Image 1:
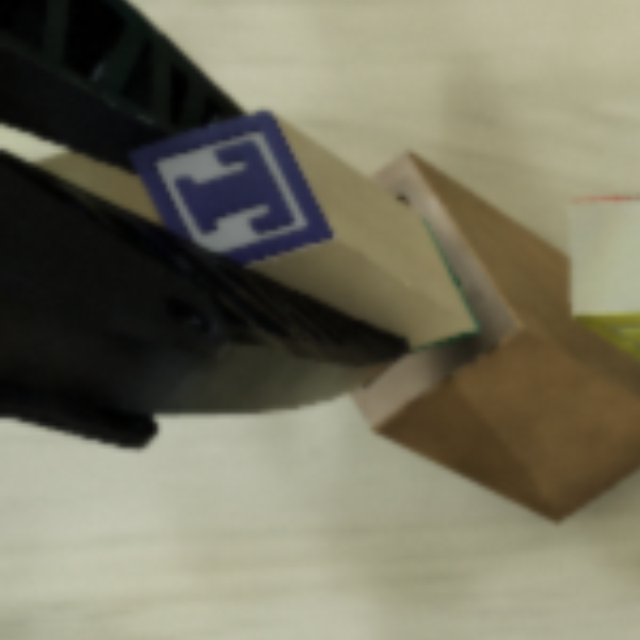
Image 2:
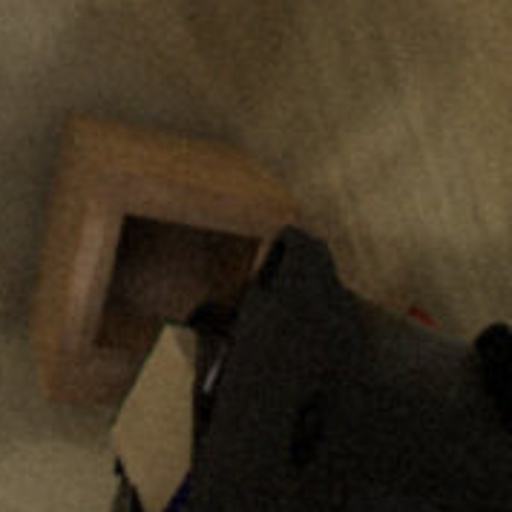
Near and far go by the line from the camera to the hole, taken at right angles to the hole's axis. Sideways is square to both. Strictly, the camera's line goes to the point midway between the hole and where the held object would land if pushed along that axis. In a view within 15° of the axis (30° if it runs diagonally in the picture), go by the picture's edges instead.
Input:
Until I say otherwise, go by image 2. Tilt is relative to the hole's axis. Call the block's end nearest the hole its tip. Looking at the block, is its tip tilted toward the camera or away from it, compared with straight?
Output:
toward

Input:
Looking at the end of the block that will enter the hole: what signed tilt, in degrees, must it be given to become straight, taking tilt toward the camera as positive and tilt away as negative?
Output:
-8.6°

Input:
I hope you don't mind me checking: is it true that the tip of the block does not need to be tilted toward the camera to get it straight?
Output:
Yes

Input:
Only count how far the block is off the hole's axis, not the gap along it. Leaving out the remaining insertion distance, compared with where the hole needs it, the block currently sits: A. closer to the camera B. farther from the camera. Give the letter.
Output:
B

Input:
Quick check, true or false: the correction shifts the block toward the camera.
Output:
True

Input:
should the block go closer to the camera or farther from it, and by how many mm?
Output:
closer to the camera, 17 mm

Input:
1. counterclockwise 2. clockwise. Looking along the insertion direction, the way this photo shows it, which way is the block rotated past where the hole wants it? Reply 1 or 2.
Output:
2

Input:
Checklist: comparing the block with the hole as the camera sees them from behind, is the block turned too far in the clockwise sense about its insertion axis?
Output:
Yes

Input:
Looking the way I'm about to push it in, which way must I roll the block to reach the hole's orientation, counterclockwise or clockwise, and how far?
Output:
Counterclockwise, 9.5°.
